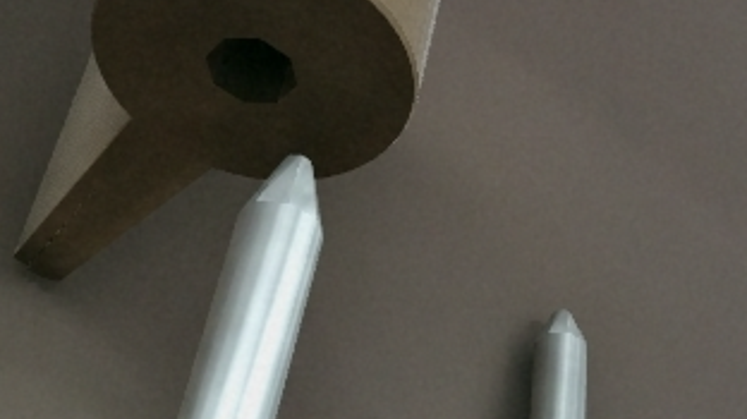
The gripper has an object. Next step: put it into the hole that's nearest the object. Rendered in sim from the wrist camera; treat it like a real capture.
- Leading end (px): [299, 160]
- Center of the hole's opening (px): [251, 71]
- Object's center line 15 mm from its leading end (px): [258, 304]
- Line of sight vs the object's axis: 56°
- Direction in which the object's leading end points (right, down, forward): [0.23, -0.86, 0.46]
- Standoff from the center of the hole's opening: 8.4 mm
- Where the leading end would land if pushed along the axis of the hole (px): [318, 91]
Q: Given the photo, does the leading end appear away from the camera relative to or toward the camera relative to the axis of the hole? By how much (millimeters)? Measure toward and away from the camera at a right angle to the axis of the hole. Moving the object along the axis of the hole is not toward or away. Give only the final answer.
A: Away, 0.1 mm
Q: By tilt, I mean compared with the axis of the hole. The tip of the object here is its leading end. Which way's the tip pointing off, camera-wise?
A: Toward the camera.
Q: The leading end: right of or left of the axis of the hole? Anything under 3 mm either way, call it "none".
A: Right
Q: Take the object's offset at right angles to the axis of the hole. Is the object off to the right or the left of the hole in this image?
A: The right
